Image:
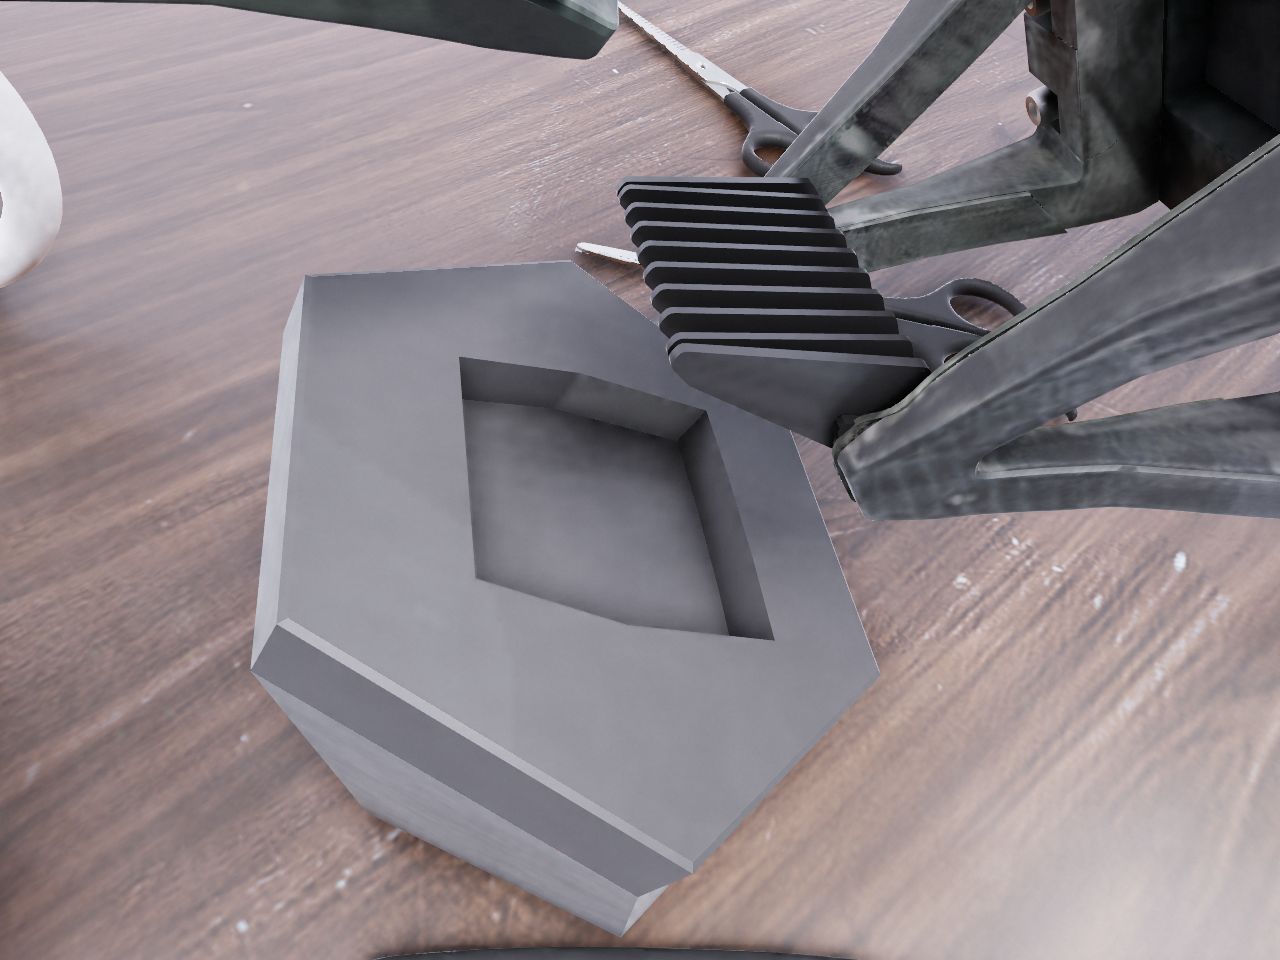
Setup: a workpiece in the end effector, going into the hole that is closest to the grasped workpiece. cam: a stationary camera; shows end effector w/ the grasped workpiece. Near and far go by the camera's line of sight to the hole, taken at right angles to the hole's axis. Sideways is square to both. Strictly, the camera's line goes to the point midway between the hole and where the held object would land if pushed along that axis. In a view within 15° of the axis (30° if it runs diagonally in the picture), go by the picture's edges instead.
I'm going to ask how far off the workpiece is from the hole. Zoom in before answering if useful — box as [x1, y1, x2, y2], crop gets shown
[350, 20, 1040, 710]
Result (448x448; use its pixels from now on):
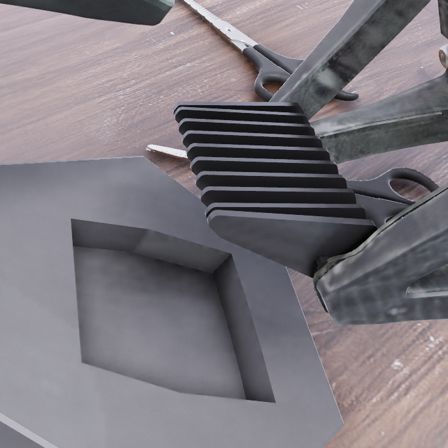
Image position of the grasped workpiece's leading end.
(270, 214)
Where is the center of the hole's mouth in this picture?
(173, 304)
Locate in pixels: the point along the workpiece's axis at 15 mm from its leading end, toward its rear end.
(317, 167)
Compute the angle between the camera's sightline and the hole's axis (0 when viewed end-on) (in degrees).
49 degrees
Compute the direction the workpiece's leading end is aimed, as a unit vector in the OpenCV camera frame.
[-0.60, 0.60, 0.53]
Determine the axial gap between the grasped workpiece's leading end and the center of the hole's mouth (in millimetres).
37.4 mm
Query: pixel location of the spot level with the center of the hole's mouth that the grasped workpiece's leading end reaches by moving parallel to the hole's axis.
(186, 302)
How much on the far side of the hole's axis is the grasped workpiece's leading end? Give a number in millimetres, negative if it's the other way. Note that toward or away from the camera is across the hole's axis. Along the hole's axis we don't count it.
4.4
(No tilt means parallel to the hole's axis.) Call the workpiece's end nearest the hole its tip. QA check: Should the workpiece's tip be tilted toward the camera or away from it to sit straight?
The tip should be tilted 7° away from the camera.
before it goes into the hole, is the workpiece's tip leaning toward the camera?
yes
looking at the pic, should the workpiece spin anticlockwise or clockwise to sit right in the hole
anticlockwise
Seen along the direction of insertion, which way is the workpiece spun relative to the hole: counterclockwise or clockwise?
It's spun clockwise.
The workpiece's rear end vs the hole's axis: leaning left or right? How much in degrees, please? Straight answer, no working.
Right, 1 degree
